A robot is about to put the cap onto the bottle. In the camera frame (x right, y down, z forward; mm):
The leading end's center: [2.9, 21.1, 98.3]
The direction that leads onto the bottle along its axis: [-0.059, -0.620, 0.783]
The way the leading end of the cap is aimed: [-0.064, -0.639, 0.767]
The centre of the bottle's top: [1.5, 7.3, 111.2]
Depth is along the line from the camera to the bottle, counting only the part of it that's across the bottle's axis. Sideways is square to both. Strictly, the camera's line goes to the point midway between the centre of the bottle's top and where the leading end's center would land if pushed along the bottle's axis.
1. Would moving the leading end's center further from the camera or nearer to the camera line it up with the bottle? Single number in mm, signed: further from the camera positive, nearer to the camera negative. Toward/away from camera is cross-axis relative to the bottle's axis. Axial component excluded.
-2.8
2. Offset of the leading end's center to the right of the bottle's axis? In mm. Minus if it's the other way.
0.0
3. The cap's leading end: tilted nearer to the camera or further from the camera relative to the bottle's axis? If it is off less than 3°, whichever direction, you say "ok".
ok
